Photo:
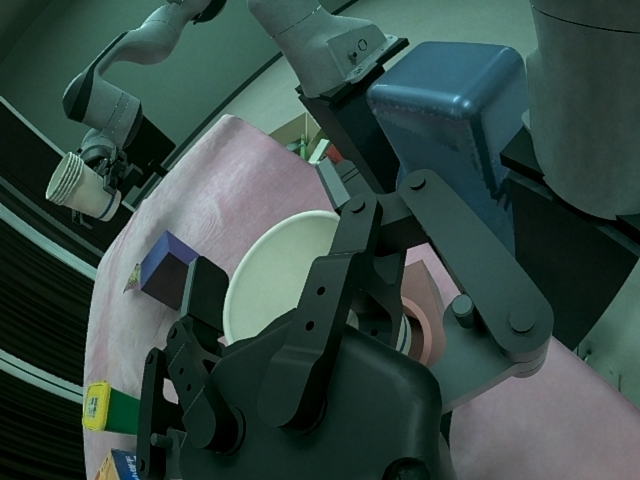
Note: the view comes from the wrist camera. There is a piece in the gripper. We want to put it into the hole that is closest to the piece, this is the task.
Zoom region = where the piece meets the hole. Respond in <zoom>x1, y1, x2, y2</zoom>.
<zoom>260, 220, 470, 430</zoom>
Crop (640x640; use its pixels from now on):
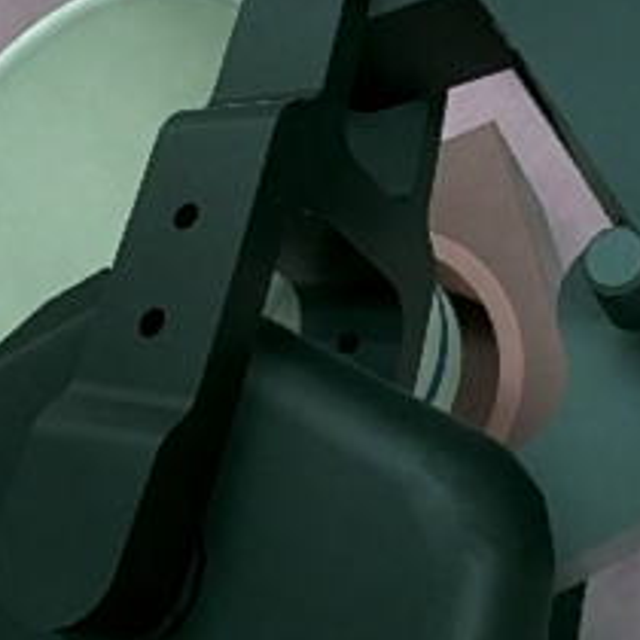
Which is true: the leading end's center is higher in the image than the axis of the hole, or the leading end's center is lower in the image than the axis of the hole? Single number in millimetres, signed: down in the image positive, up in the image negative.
-1.0
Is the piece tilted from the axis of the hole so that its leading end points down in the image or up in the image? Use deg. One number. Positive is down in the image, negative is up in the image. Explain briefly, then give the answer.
Leading end at (339, 369)
50 mm back along its center line: (204, 284)
If it were straight, that would be at (211, 286)
The difference has a component of 3.1 px up in the image
At about 5.74 px/mm, that's 3.1 / 5.74 = 0.5 mm
Its rear end leans asin(0.5 / 50) = 1° that way, so its leading end points down in the image
Final answer: +1
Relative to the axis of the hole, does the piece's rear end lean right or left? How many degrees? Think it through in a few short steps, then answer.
Leading end at (339, 369)
50 mm back along its center line: (204, 284)
If it were straight, that would be at (211, 286)
The difference has a component of 7.1 px left
At about 5.63 px/mm, that's 7.1 / 5.63 = 1.3 mm
Its rear end leans asin(1.3 / 50) = 1° that way, so its leading end points right
Final answer: left, 1°
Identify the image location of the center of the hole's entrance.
(359, 378)
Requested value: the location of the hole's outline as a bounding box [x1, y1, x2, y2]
[234, 246, 499, 519]
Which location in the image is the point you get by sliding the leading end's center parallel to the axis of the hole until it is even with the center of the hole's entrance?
(349, 376)
